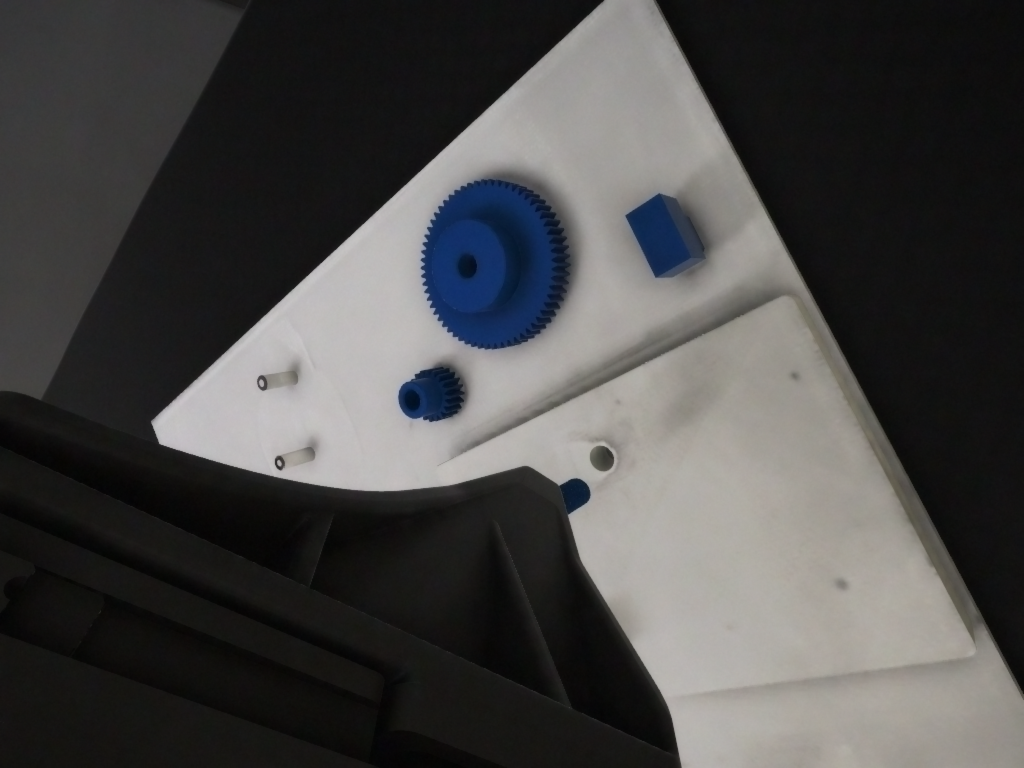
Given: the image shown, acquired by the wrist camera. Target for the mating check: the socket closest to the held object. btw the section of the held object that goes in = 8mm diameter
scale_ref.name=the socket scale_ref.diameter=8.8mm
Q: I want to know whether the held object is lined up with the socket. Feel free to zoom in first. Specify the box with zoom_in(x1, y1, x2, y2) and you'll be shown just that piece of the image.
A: zoom_in(540, 400, 690, 550)
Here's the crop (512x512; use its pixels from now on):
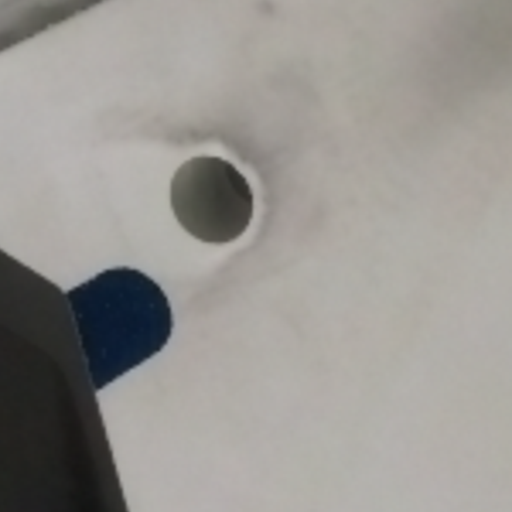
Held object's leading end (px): (131, 311)
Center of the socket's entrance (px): (210, 199)
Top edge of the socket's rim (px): (211, 156)
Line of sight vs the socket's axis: 29 deg
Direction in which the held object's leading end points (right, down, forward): [0.57, -0.14, 0.81]
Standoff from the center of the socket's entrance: 31.9 mm
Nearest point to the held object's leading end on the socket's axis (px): (56, 292)
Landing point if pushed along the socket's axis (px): (277, 214)
